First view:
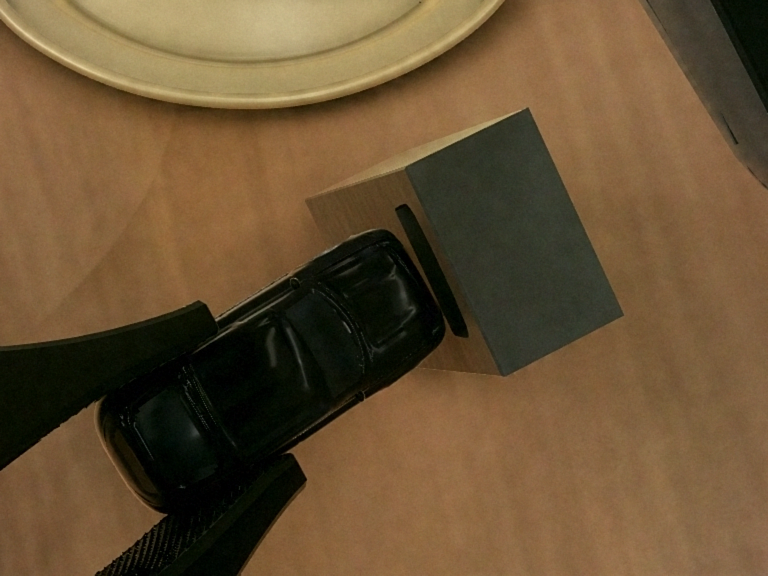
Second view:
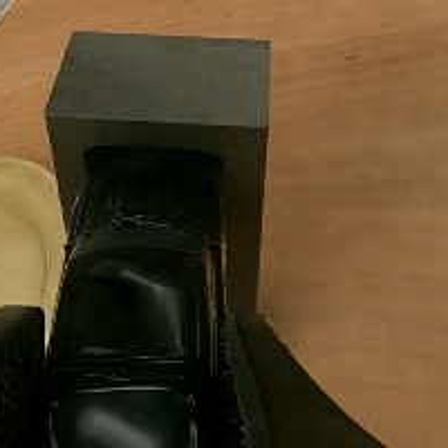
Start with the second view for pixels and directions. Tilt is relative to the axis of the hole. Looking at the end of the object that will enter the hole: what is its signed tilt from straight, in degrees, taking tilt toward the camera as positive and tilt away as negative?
-5°
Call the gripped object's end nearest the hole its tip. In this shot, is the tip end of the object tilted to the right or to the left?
It's tilted to the left.
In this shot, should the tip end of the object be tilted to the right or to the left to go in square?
It should be tilted to the right.
